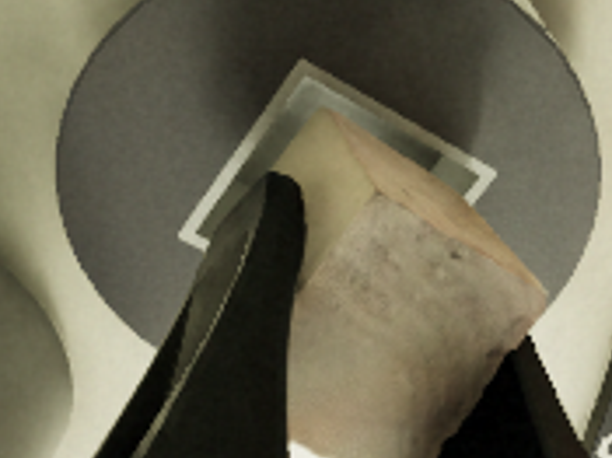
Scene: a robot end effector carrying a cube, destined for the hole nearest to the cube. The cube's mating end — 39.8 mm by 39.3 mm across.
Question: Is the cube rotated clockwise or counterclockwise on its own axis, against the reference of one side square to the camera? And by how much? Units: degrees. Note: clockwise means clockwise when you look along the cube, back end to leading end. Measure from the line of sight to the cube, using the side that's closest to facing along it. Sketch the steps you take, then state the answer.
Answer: Across its leading end, its midline runs from [277, 305] to [394, 148]
Square to the camera, that would run from [243, 274] to [422, 182]
So it's rolled about 31° counterclockwise
Answer: 31° counterclockwise

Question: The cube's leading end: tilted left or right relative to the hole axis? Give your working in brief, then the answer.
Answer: Leading end at [336, 226]
30 mm back along its center line: [375, 312]
If it were straight, that would be at [323, 339]
The difference has a component of 48.6 px right
At about 6.12 px/mm, that's 48.6 / 6.12 = 7.9 mm
Its back end leans asin(7.9 / 30) = 15° that way, so its leading end points left
Answer: Left

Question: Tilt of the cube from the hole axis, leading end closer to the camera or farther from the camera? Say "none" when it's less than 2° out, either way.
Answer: Farther

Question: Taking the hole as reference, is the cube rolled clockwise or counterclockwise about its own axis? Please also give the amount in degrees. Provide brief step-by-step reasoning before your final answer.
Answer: Across its leading end, its midline runs from [277, 305] to [394, 148]
Matched to the hole, that would run from [286, 309] to [385, 143]
So it's rolled about 7° clockwise
Answer: 7° clockwise

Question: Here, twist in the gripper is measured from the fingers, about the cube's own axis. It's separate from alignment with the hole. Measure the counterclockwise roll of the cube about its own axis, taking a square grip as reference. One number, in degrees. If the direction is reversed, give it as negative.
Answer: -6

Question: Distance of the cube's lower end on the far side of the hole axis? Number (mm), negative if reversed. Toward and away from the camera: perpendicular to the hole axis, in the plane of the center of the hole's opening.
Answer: -0.1
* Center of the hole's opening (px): [338, 204]
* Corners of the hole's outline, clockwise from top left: [302, 73], [481, 175], [368, 316], [194, 233]
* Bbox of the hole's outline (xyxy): [194, 73, 481, 316]
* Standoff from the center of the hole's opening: 8.0 mm
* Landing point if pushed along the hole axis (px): [338, 204]
